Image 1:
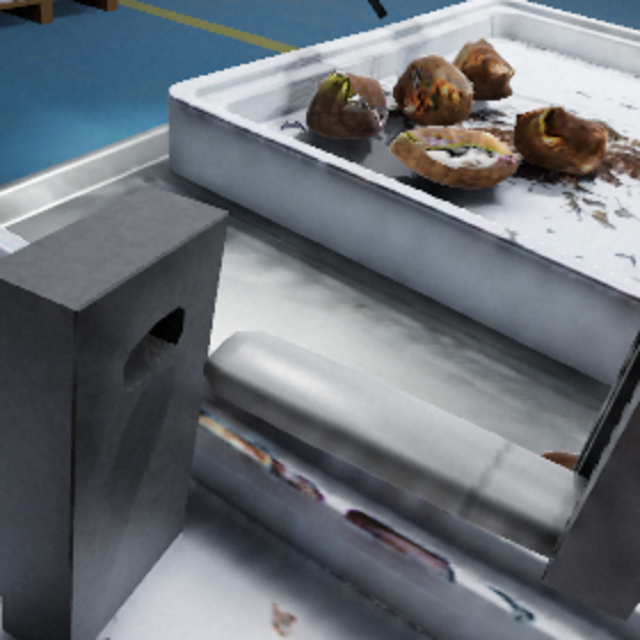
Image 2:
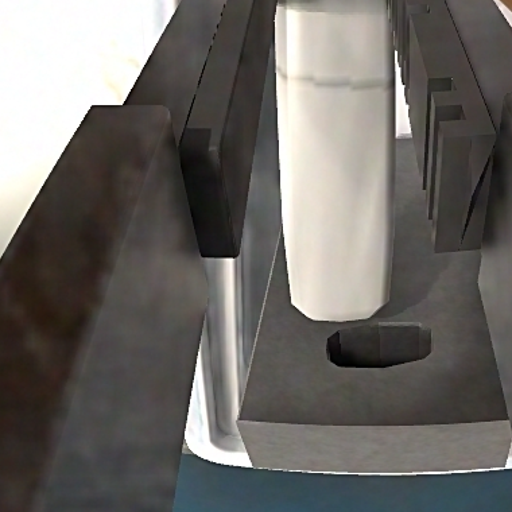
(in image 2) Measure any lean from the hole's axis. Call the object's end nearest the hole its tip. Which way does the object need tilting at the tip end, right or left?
Right
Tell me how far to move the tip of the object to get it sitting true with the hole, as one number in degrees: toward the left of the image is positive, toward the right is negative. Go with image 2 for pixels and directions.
-4°
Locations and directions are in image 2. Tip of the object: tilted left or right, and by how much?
Left by 4°
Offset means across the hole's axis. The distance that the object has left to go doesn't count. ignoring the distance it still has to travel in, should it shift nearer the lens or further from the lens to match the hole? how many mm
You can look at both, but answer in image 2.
nearer the lens, 1.1 mm
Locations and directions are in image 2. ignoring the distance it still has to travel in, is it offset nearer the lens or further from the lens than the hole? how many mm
further from the lens, 1.1 mm
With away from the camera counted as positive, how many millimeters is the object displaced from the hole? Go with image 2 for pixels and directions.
1.1 mm
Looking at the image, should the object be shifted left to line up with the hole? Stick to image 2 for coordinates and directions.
No
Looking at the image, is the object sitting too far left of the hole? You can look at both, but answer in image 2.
Yes
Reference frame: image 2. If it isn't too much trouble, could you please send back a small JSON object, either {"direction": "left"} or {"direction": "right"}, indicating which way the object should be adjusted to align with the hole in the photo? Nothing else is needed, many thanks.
{"direction": "right"}
